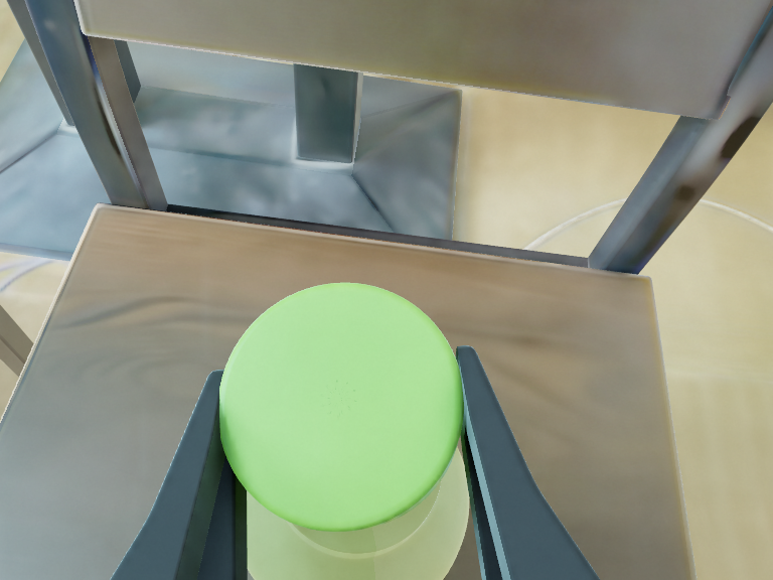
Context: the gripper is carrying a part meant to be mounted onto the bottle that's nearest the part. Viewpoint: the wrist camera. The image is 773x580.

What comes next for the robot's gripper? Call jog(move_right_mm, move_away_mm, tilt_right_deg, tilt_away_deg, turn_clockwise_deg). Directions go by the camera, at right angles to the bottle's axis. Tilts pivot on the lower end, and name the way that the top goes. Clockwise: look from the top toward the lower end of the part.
jog(3.0, -6.2, 8, 11, 0)
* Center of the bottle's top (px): (357, 460)
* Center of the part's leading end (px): (352, 414)
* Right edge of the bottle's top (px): (443, 474)
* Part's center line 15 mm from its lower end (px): (343, 404)
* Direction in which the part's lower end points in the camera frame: [0.07, 0.32, 0.94]
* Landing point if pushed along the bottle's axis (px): (349, 433)
